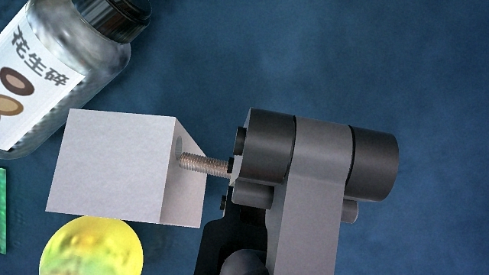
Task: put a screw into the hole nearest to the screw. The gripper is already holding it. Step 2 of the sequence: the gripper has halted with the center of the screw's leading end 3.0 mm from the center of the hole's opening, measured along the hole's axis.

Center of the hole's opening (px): (178, 148)
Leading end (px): (180, 159)
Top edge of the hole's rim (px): (180, 135)
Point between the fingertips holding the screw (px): (255, 180)
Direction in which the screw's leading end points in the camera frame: [-0.98, -0.21, 0.02]
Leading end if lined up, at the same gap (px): (184, 148)
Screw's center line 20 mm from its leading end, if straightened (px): (224, 163)
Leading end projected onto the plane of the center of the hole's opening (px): (174, 159)

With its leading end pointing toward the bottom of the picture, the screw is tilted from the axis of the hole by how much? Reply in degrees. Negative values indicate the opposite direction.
-7.1

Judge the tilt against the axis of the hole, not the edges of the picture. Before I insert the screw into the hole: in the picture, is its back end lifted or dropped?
Dropped

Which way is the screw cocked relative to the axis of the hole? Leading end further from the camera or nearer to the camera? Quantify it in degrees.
Nearer, 4.1 degrees

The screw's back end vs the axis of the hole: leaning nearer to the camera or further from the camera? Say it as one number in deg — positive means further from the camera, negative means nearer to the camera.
4.1

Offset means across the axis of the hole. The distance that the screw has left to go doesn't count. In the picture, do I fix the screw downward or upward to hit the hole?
Fix it upward in the picture.

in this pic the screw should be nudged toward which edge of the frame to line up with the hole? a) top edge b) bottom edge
a

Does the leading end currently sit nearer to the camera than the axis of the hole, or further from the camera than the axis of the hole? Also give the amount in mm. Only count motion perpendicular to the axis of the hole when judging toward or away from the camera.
Nearer, 5.6 mm

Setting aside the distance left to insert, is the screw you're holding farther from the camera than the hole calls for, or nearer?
Nearer
